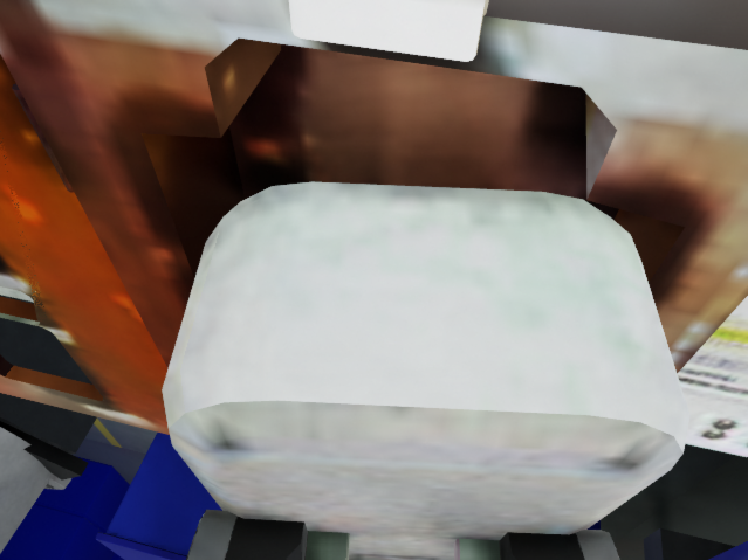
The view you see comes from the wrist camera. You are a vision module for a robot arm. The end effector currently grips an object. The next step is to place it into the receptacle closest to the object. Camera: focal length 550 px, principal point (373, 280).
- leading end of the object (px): (406, 340)
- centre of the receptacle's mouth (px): (391, 263)
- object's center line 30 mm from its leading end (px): (404, 523)
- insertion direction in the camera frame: [0.23, -0.75, 0.62]
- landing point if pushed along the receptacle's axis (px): (424, 267)

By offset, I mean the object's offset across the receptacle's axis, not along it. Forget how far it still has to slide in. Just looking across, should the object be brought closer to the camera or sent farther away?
farther away

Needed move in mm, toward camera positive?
-1.5 mm

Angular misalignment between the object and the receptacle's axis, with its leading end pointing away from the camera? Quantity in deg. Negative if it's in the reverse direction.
-1

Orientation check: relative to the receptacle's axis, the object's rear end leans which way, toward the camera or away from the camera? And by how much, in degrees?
away, 1°

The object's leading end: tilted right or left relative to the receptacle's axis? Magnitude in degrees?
left, 11°

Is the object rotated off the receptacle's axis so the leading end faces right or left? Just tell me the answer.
left
